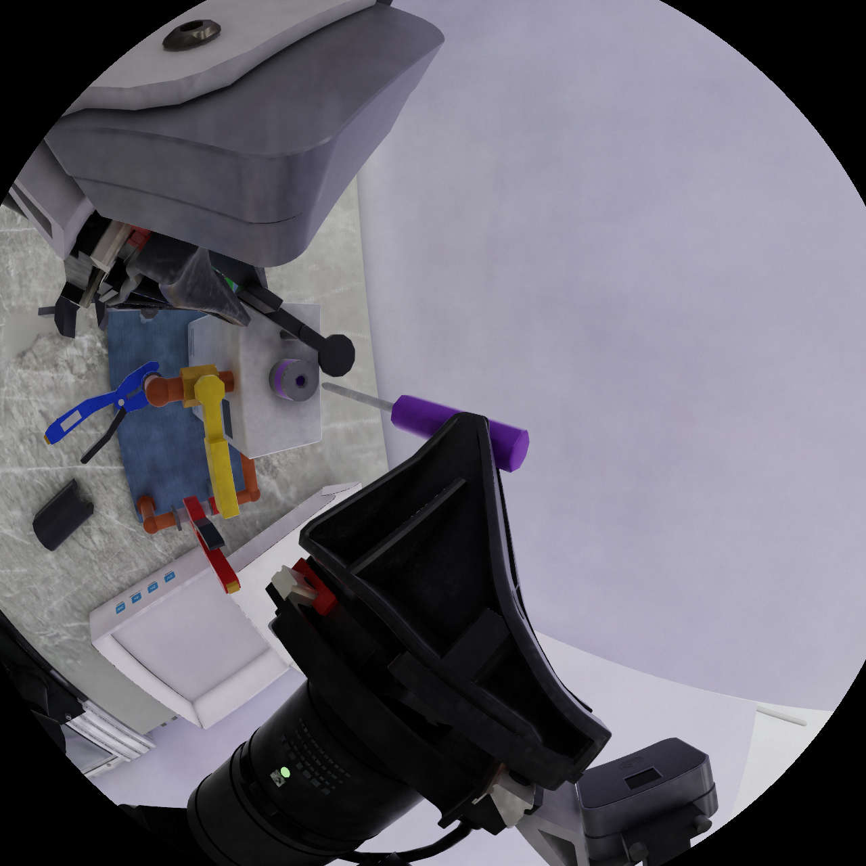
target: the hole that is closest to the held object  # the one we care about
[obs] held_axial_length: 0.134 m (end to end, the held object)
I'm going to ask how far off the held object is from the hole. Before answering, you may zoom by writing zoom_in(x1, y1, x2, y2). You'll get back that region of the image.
zoom_in(260, 340, 360, 440)
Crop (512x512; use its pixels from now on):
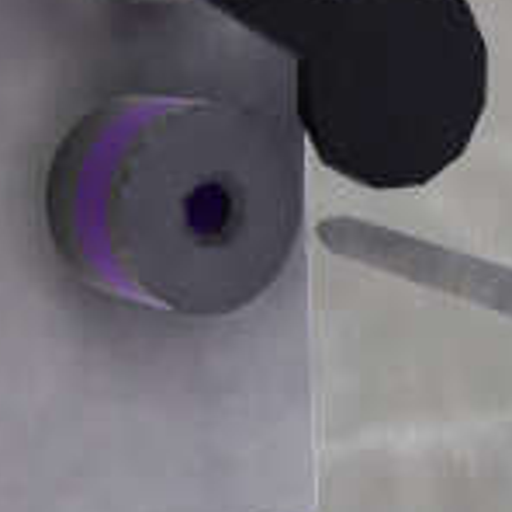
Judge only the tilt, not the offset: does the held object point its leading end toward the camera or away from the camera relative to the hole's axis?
Toward
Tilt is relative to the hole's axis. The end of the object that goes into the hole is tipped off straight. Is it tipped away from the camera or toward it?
toward
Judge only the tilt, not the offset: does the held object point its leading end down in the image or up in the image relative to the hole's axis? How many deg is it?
4.5 degrees up
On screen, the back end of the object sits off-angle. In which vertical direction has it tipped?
Down
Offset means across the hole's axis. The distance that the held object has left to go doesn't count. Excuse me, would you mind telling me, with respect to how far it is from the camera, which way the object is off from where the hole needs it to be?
Too far from the camera
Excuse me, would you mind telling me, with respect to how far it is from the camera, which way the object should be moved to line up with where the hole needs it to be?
Nearer the camera
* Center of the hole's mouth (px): (214, 209)
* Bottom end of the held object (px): (324, 229)
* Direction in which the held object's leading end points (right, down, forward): [-0.78, -0.28, 0.56]
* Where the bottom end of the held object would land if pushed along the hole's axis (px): (250, 215)
